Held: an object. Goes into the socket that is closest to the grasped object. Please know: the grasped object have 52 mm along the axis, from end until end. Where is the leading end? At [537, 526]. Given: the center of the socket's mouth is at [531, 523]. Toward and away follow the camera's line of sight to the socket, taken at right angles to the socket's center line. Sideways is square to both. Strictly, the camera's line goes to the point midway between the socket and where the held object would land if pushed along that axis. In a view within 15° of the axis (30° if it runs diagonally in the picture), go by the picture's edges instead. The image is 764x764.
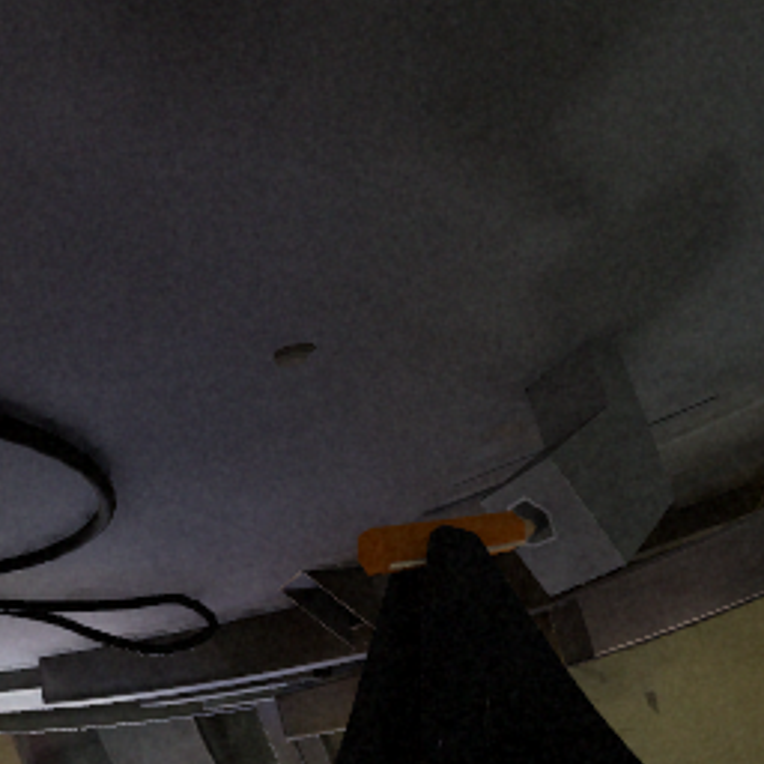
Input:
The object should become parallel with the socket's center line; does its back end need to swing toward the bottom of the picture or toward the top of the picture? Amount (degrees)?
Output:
down, 22°
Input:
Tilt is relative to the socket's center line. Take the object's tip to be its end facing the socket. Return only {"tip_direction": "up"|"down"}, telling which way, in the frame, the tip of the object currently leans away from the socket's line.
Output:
{"tip_direction": "down"}
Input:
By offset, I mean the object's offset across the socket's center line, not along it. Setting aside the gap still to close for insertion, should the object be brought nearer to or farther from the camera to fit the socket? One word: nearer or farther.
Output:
farther
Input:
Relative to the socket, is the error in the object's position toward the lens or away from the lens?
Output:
Toward the lens
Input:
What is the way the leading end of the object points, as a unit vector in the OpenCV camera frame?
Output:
[0.70, 0.03, 0.72]
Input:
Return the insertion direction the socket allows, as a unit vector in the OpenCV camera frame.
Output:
[0.56, -0.35, 0.75]
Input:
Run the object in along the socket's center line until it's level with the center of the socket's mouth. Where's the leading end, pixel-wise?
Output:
[544, 518]
